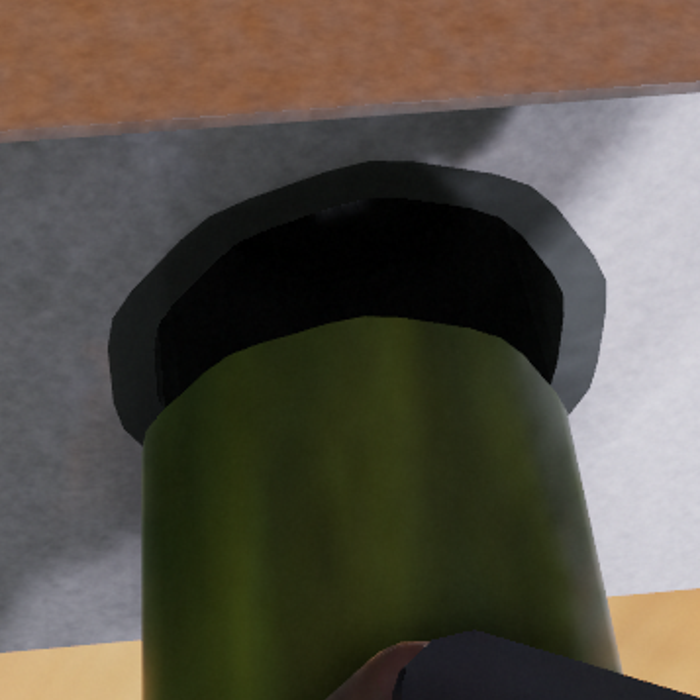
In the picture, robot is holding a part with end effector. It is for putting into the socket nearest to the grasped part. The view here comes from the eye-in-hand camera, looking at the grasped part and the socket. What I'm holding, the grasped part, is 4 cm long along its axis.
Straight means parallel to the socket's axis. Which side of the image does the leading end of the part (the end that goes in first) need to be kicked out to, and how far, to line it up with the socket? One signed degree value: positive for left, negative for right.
3.0°
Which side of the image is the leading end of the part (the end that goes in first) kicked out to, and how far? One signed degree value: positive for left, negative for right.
-3.0°
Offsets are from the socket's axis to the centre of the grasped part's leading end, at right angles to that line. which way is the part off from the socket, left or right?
left
